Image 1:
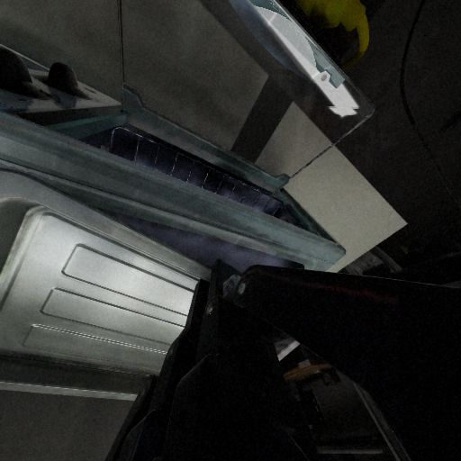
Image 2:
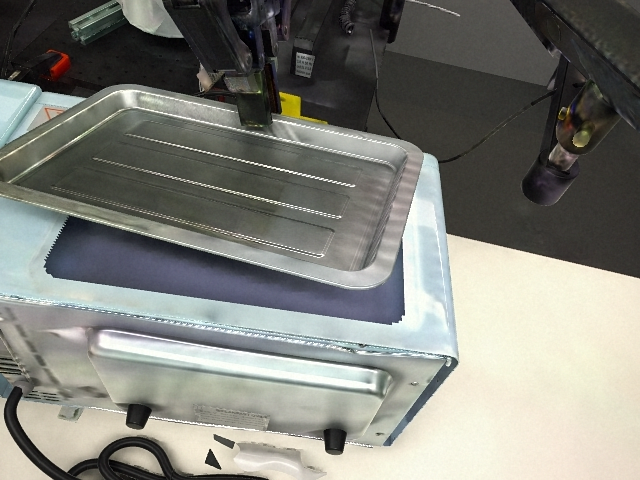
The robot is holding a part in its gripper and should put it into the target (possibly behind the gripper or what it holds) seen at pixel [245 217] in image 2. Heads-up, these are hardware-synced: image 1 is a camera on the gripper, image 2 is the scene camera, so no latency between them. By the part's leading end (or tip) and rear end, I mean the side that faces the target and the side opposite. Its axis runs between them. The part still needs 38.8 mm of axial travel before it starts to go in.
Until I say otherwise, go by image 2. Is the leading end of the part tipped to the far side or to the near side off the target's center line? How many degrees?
14 deg to the near side
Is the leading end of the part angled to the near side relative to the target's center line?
Yes
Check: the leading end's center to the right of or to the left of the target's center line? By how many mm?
17.4 mm left
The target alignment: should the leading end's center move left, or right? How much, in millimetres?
17.4 mm right
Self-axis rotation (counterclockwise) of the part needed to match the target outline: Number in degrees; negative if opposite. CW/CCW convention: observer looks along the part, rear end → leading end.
13
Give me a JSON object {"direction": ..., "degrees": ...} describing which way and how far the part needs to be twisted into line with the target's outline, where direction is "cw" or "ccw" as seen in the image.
{"direction": "ccw", "degrees": 13}
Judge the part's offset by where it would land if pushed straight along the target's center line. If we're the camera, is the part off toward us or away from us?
toward us
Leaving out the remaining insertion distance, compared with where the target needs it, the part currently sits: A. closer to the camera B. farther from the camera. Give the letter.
A
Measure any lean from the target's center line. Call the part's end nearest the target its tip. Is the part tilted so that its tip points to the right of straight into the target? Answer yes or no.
yes
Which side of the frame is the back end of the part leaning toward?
Left
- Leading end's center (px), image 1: (165, 330)
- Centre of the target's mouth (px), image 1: (190, 286)
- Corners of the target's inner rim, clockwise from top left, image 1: (37, 188), (310, 265), (245, 322), (57, 310)
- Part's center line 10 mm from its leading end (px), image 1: (163, 343)
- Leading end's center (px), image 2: (217, 177)
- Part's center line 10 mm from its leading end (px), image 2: (216, 163)
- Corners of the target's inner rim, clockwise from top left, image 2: (116, 126), (400, 171), (405, 329), (37, 278)
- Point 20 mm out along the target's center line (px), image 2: (246, 196)
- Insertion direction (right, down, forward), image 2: [-0.14, 0.61, 0.78]
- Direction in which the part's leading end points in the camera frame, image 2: [-0.08, 0.78, 0.62]
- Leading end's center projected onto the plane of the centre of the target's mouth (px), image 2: (218, 219)
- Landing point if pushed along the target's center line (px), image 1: (171, 287)
